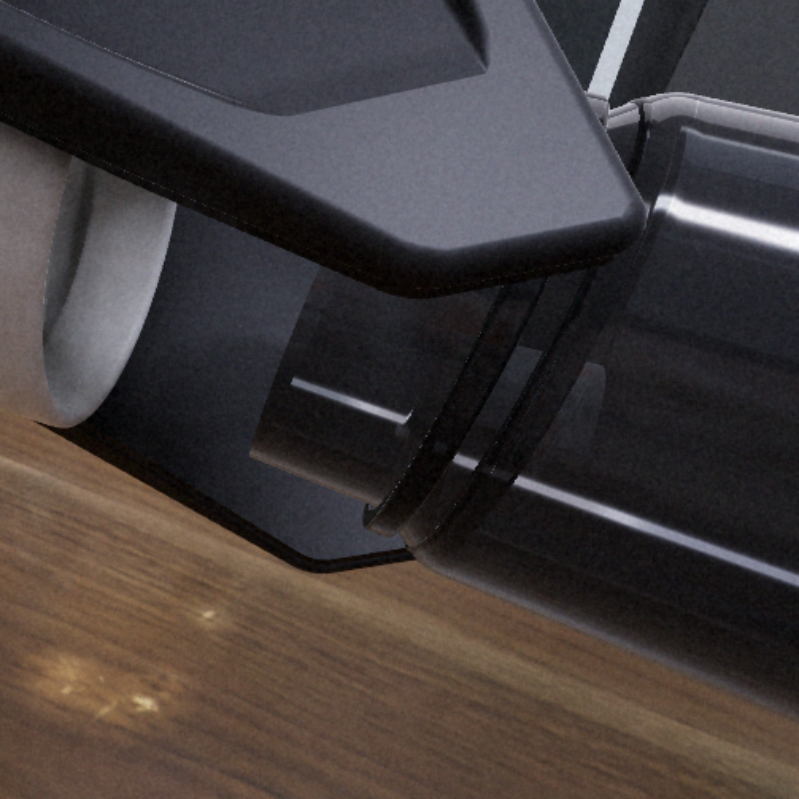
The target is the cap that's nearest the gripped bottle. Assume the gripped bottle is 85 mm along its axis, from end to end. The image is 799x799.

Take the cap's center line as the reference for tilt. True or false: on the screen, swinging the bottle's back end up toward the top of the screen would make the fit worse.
False
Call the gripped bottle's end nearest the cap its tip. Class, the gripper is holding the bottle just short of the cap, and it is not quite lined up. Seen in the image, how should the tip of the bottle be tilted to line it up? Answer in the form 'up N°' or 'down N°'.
down 6°
